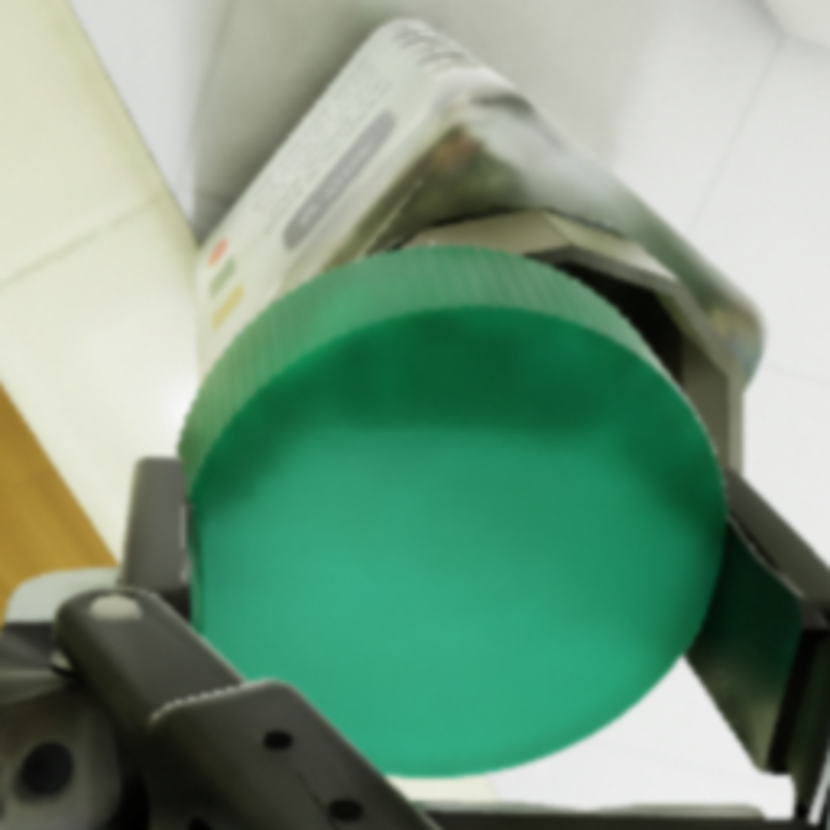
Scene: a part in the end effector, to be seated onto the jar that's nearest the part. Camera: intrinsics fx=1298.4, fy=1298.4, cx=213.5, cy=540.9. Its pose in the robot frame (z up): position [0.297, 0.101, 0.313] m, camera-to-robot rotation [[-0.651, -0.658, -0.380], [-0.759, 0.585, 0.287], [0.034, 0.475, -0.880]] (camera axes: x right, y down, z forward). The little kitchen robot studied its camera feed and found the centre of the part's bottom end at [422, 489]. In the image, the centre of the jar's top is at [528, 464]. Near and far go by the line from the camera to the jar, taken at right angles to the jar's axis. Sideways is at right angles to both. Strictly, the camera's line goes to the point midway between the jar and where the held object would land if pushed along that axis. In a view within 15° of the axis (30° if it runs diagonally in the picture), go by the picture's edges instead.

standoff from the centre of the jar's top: 4.7 mm
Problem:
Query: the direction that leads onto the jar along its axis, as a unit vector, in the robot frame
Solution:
[0.00, 0.00, -1.00]
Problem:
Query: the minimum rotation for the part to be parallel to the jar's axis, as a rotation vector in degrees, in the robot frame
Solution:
[1, 1, 0]
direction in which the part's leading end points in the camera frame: [-0.03, -0.50, 0.87]
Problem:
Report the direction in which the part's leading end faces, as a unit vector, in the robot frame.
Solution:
[0.01, -0.02, -1.00]
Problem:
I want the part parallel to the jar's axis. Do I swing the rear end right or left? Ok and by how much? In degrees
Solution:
right, 1°
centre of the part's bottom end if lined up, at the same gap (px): [536, 479]
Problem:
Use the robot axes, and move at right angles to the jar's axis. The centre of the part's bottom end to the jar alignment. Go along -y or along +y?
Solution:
-y
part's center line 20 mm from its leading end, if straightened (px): [451, 563]
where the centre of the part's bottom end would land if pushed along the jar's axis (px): [416, 474]
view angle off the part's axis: 29°
